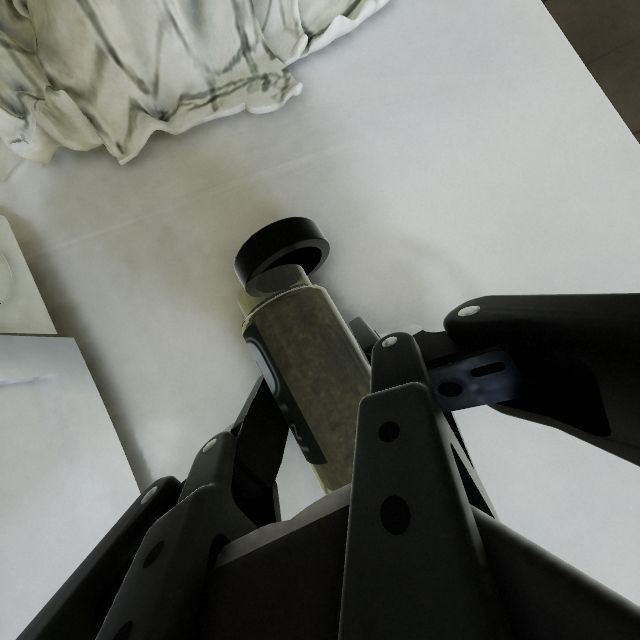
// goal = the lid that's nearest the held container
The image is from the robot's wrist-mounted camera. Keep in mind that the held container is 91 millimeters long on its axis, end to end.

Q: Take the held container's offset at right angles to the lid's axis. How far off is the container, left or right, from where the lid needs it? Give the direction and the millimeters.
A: 11.2 mm left

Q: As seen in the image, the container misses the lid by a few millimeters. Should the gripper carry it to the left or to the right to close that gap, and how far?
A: To the right, 11.2 mm

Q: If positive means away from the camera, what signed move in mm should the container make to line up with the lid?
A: -2.6 mm

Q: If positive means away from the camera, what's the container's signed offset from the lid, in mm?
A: +2.6 mm
